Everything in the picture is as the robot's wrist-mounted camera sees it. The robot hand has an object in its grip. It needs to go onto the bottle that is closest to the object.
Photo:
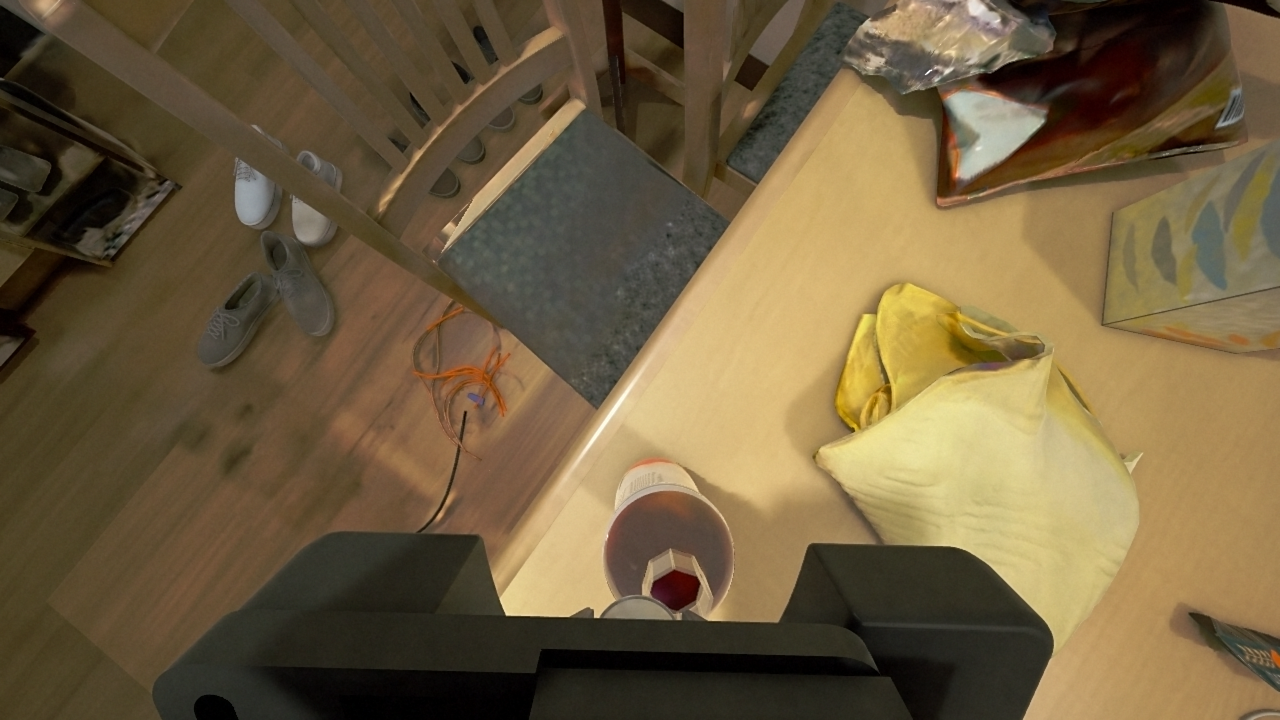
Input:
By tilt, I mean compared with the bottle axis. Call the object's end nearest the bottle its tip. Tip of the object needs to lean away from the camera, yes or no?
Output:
No

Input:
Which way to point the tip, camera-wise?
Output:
Toward the camera.

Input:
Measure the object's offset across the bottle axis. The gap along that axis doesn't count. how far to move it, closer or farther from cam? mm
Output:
closer, 10.5 mm

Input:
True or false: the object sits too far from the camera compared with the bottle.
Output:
True

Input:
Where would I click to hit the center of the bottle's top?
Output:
(677, 602)

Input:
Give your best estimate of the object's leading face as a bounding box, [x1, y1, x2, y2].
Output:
[591, 594, 682, 698]

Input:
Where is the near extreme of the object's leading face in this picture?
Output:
(633, 594)

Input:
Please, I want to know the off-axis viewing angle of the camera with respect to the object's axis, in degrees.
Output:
19.2

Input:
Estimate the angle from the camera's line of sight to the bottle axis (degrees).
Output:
22.5

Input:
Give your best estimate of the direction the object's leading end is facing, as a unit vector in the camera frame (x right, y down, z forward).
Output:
[0.00, 0.25, 0.97]

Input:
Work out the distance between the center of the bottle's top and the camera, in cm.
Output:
17.8 cm

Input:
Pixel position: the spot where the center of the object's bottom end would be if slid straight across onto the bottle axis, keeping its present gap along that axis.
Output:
(679, 609)

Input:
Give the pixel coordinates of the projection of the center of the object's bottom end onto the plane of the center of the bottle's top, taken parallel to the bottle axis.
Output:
(637, 636)
